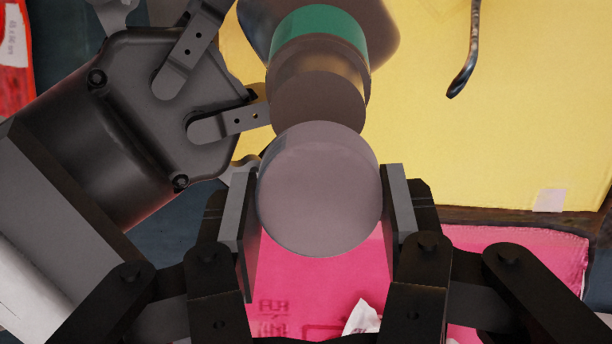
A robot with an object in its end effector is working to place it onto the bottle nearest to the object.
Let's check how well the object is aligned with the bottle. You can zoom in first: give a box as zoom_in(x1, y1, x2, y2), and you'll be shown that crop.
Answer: zoom_in(170, 0, 490, 320)
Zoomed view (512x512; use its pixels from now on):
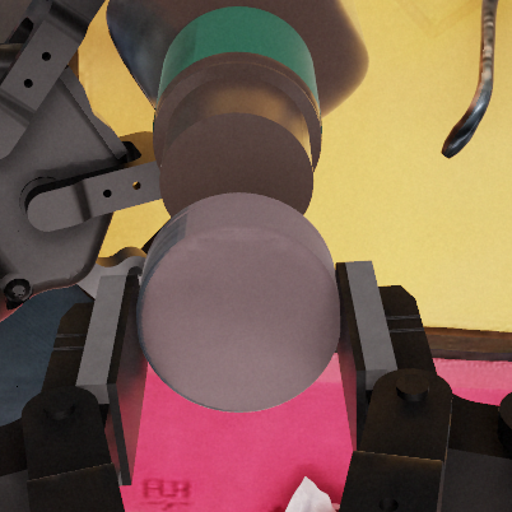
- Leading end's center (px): [238, 284]
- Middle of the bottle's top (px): [236, 184]
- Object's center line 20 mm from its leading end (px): [238, 324]
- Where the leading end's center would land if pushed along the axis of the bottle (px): [238, 256]
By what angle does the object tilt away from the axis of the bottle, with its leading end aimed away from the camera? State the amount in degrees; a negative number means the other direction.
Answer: 10
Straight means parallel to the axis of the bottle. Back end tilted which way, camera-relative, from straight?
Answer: Toward the camera.
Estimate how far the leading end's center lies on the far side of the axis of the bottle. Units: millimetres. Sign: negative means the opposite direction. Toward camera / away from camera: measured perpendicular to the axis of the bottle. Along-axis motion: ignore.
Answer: 17.0
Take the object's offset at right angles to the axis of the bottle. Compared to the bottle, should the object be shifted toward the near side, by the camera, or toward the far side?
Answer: Toward the near side, 17.0 mm.
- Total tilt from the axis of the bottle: 10°
